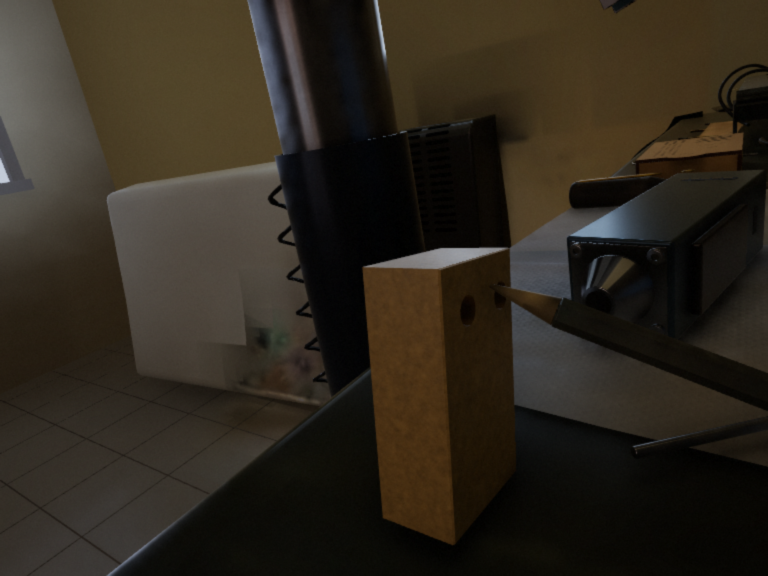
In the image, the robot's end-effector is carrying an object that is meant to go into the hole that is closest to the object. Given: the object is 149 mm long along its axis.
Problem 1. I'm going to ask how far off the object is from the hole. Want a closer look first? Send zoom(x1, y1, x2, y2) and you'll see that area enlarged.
zoom(440, 230, 630, 420)
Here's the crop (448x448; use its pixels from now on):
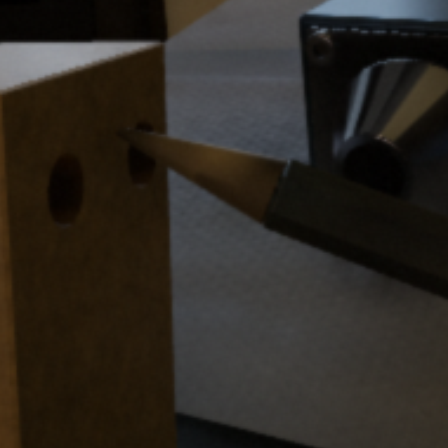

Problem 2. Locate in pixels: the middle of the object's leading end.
(117, 131)

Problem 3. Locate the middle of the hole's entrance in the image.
(66, 190)

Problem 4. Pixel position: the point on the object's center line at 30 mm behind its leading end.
(421, 247)

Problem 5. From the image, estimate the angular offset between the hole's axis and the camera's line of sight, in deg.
63 degrees

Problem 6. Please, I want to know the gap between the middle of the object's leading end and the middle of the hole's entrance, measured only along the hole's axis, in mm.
5 mm

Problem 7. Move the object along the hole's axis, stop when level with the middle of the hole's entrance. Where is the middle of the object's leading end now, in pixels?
(76, 129)

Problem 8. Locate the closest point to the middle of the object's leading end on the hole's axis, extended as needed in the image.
(107, 193)

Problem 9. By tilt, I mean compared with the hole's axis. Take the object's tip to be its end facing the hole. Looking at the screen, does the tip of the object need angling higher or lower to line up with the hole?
Lower

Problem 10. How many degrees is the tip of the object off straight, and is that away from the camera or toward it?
17°, toward the camera

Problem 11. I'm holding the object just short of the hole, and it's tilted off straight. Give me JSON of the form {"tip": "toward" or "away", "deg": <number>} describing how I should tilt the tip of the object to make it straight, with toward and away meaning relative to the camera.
{"tip": "away", "deg": 17}

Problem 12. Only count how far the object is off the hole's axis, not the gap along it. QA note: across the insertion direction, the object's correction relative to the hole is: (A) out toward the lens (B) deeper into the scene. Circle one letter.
A
